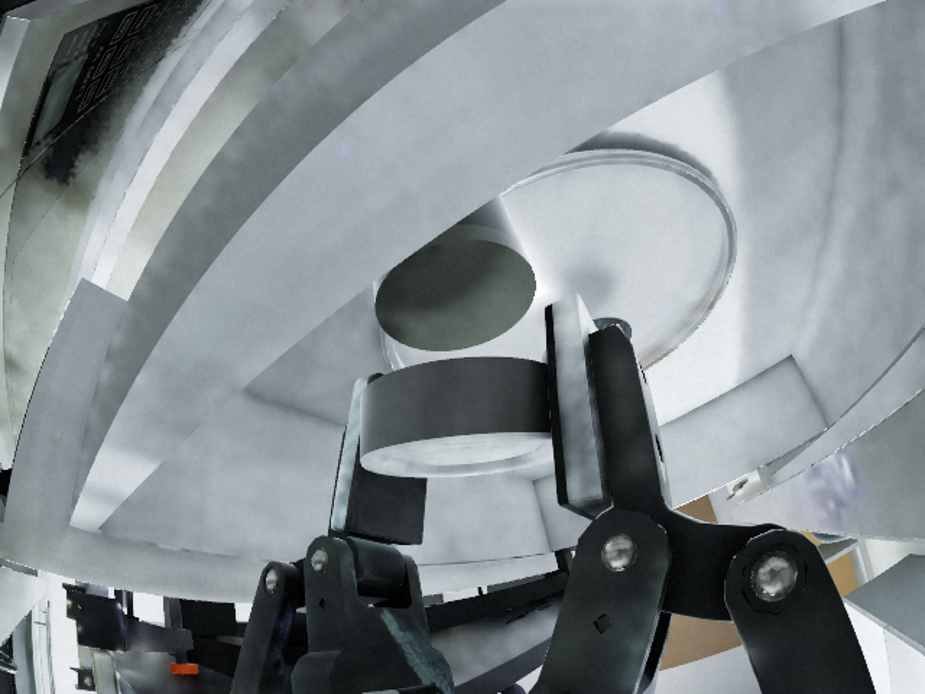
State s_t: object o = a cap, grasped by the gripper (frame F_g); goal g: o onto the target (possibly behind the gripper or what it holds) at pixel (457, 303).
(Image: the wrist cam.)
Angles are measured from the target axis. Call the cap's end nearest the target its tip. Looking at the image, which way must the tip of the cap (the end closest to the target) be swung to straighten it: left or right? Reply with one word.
left
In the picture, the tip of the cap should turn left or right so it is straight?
left
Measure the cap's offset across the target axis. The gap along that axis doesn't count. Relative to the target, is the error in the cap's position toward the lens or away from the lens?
Toward the lens
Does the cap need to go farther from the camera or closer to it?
Farther from the camera, by 4 mm.
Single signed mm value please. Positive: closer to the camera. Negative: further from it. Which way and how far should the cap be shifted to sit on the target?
-4
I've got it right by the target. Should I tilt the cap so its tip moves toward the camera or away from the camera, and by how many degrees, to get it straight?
Tip away from the camera, 9°
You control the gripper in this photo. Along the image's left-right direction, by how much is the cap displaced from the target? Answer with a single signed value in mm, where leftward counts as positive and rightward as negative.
+3 mm
